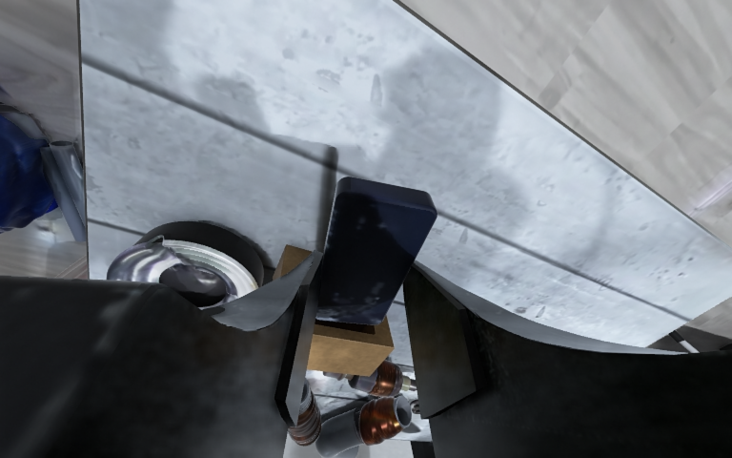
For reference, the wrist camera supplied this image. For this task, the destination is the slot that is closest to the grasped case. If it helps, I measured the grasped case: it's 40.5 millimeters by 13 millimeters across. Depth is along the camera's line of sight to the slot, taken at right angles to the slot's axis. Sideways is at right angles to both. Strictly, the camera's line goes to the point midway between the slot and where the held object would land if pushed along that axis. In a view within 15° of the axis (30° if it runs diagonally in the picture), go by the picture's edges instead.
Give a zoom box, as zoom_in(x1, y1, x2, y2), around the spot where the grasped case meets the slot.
zoom_in(280, 140, 510, 370)
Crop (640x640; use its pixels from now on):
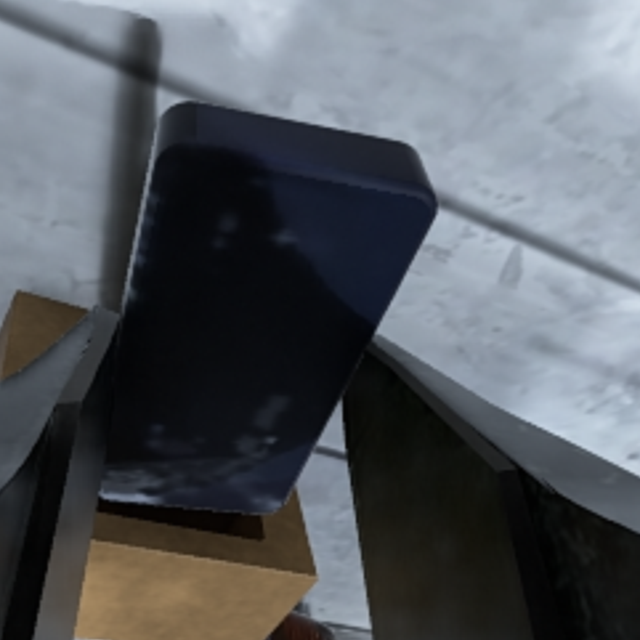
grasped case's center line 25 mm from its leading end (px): (211, 411)

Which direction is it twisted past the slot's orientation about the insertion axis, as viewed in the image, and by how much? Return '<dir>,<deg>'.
clockwise,4

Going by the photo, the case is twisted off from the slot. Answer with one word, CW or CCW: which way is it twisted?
CW
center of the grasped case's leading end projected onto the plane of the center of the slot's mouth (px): (176, 496)
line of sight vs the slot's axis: 44 degrees

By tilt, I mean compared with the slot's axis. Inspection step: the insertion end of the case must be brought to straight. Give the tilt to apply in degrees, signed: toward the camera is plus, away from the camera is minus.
13°

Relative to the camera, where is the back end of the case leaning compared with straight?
Toward the camera
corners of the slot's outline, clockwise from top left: (85, 453), (255, 488), (265, 542), (83, 509)
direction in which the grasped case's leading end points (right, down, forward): [-0.24, 0.75, 0.62]

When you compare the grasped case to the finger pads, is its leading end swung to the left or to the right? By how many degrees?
5 degrees left
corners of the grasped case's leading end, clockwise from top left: (100, 446), (269, 464), (273, 518), (93, 502)

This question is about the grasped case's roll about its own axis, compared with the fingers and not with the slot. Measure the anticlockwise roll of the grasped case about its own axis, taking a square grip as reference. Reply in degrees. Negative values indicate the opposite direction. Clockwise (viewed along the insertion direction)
1
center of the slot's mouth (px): (176, 498)
